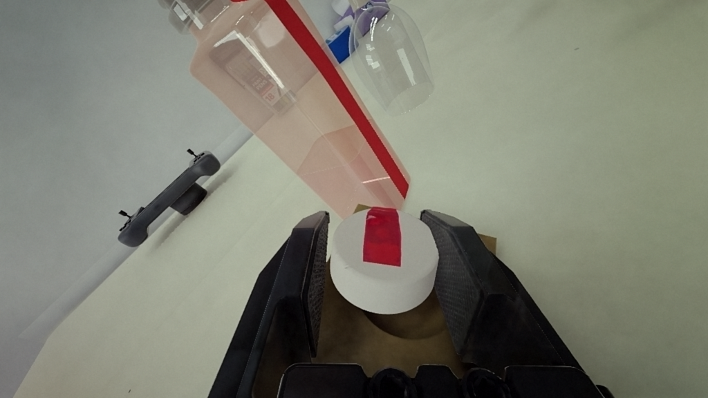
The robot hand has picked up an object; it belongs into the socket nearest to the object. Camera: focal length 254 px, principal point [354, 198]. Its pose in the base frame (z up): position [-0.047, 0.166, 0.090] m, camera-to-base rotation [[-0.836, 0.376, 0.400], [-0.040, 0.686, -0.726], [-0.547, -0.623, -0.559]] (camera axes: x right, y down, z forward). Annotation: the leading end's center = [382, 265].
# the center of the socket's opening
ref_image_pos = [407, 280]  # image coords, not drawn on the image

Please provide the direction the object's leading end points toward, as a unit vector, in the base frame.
[0.55, 0.14, -0.82]
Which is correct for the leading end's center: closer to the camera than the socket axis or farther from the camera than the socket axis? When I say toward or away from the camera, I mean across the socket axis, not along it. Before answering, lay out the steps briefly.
Leading end at [382, 265], socket at [407, 280]
Gap along the axis ≈ 4.4 mm
Pushed straight in, it lands at [382, 270]
Its miss has a component of 7.0 px farther from the camera
Scale that way ≈ 2.35 px/mm
Offset = 7.0 / 2.35 = 3.0 mm
Answer: Farther
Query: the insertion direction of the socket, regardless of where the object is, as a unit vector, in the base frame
[0.47, -0.06, -0.88]
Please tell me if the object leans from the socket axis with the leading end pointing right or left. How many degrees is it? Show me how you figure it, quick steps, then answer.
Leading end at [382, 265]
10 mm back along its center line: [384, 247]
If it were straight, that would be at [381, 251]
The difference has a component of 2.0 px right
At about 2.76 px/mm, that's 2.0 / 2.76 = 0.7 mm
Its tail end leans asin(0.7 / 10) = 4° that way, so its leading end points left
Answer: Left, 4 deg
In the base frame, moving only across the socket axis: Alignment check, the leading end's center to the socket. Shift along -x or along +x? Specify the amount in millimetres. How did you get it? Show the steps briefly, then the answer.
Move right ≈ 9.8 mm, along [-0.87, 0.12, -0.47]
Move farther from the camera ≈ -3.0 mm, along [-0.13, -0.99, -0.01]
x: 9.8 × -0.87 + -3.0 × -0.13 = -8.1 mm
Answer: -x, 8.1 mm
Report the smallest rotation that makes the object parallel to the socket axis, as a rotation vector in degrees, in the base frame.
[-10, 6, -5]
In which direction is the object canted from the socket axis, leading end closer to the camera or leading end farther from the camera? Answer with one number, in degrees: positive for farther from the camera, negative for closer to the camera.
-12
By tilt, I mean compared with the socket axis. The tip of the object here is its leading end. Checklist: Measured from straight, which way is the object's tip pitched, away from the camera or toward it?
The tip is pitched 12° toward the camera.
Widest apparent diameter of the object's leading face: 105 px
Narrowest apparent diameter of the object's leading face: 82 px
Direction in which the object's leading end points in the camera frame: [-0.01, 0.81, 0.58]
